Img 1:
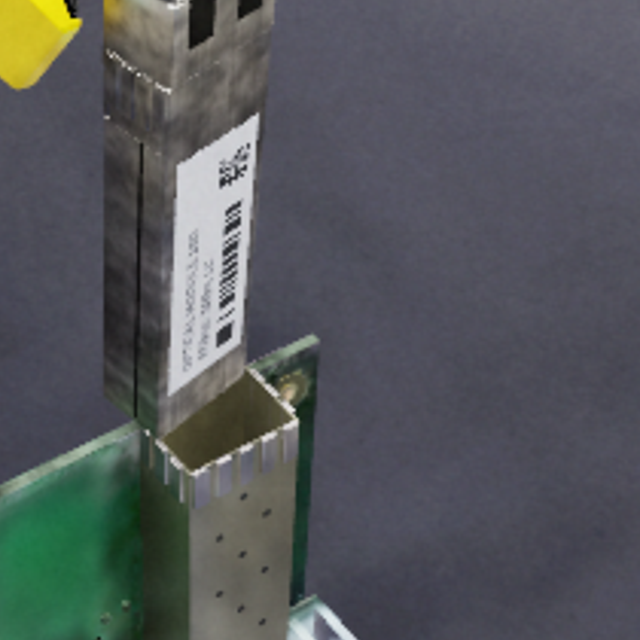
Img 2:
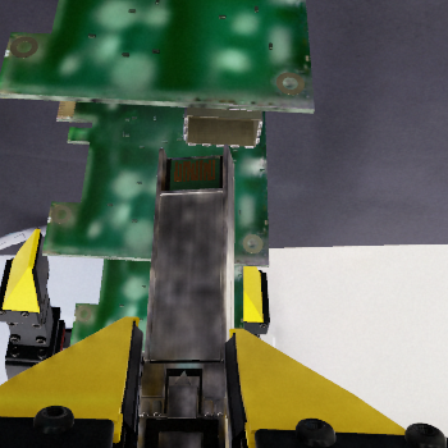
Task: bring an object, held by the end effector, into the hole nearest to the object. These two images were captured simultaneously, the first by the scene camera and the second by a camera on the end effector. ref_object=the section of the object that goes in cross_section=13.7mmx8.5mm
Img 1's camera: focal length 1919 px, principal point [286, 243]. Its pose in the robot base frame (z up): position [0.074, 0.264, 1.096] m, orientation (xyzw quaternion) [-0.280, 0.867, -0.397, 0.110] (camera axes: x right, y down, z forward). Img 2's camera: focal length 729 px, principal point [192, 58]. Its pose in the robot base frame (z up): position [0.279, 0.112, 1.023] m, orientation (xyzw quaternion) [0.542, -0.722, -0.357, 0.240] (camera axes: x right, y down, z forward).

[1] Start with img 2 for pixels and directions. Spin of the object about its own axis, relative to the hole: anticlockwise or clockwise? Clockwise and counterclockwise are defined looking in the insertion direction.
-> Anticlockwise
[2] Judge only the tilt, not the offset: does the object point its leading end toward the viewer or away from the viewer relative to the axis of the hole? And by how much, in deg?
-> 3 degrees toward
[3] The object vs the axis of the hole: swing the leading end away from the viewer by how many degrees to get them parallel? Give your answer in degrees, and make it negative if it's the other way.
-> 3
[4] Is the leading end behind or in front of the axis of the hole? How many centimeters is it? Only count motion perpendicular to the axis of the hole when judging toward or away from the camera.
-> 0.2 cm in front
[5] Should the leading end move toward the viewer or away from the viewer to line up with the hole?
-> Away
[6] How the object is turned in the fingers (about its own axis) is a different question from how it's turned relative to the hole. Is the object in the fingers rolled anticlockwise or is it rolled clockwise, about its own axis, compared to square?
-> Anticlockwise
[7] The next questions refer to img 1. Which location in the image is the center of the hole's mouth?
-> [218, 419]
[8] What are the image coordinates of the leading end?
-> [173, 388]
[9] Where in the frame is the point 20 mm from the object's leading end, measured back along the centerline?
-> [179, 255]
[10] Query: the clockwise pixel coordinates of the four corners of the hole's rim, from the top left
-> [141, 418], [245, 367], [296, 419], [190, 473]
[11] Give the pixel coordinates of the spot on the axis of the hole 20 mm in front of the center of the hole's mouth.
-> [220, 285]
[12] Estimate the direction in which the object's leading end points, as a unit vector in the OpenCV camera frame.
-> [-0.07, 0.72, 0.69]
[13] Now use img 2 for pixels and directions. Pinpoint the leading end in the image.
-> [197, 153]
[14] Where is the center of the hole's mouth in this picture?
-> [222, 131]
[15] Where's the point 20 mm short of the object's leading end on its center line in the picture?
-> [193, 251]
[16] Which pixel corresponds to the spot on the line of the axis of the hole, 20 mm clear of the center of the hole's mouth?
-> [220, 222]
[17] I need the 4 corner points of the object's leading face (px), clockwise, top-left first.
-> [158, 144], [228, 140], [235, 161], [167, 164]
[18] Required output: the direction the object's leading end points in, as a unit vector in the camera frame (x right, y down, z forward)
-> [0.04, -0.81, 0.58]
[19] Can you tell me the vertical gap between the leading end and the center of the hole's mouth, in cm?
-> 0.6
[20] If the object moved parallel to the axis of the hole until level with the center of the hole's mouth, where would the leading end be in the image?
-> [198, 126]
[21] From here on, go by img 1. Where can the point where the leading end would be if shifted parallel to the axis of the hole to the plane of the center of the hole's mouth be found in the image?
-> [174, 429]
